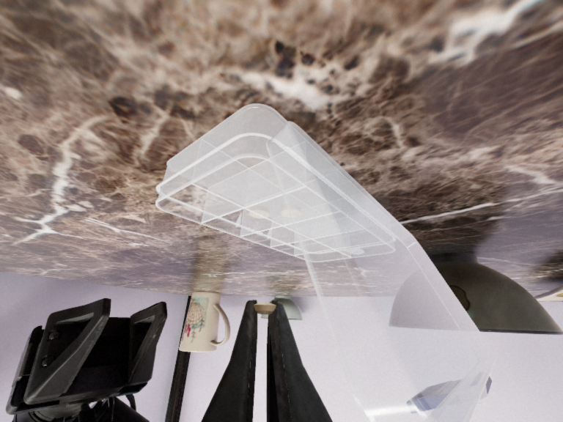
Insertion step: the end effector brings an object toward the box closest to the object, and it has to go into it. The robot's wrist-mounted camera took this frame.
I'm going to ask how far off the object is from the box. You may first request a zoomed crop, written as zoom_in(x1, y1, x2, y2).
zoom_in(170, 180, 320, 330)
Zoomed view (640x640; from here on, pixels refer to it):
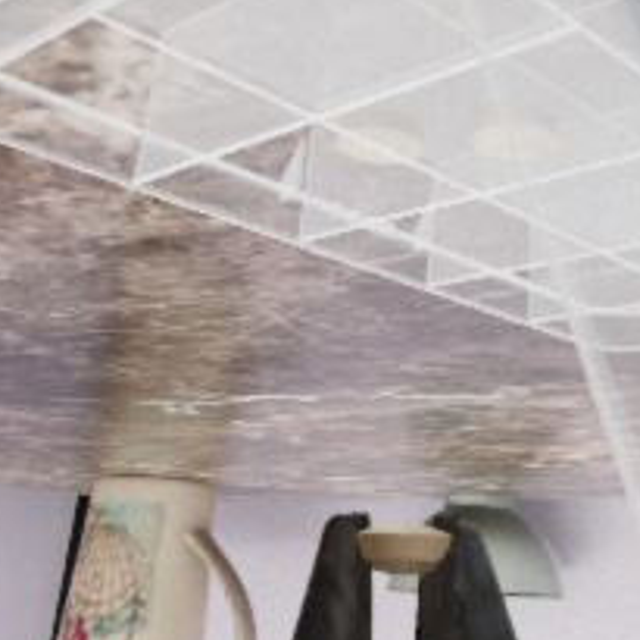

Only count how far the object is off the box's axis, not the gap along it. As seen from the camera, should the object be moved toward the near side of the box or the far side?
near

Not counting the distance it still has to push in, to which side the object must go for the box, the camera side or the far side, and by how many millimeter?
To the camera side, 2.3 mm.

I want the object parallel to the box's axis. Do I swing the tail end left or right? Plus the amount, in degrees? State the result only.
left, 1°

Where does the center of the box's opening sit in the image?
(449, 247)

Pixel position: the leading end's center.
(404, 522)

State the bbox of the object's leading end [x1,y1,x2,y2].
[354, 519, 453, 525]

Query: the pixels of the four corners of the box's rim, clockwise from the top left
(302, 242), (480, 197), (598, 252), (426, 286)

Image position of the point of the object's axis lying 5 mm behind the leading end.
(402, 568)

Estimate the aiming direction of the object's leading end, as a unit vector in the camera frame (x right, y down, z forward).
[0.02, -0.92, 0.40]

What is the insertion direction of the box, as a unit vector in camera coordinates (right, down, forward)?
[0.04, -0.91, 0.41]

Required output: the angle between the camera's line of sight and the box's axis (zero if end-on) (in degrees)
72°

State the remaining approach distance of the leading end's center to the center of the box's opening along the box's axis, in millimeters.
33.5 mm

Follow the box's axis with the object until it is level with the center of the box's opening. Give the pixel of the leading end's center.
(421, 251)

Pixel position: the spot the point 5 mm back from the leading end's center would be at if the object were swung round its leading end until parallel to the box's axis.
(401, 567)
